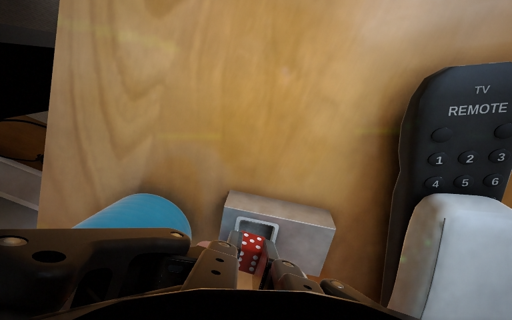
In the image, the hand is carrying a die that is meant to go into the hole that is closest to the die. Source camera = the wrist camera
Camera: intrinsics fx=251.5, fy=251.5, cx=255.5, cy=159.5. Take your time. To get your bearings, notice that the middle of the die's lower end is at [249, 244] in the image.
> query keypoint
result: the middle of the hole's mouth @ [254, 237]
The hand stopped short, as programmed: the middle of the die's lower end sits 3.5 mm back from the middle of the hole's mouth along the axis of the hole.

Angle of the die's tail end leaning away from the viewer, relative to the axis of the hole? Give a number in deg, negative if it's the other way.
-3
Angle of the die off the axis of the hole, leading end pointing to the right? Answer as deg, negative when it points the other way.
1
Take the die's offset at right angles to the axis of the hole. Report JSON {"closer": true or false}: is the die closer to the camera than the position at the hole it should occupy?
{"closer": false}
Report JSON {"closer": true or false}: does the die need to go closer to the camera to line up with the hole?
{"closer": true}
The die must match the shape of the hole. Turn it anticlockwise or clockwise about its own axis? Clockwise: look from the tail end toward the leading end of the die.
anticlockwise
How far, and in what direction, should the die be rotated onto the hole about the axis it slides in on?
5 degrees counterclockwise
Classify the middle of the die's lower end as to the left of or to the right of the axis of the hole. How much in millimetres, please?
left, 2 mm
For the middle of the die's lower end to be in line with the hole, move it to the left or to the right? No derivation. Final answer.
right
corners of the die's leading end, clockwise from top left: [240, 229], [266, 237], [258, 258], [234, 250]
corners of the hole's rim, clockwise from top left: [239, 219], [275, 226], [268, 255], [234, 248]
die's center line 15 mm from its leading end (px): [246, 260]
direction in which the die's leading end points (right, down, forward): [0.09, -0.27, 0.96]
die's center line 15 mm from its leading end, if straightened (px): [247, 262]
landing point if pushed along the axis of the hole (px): [250, 240]
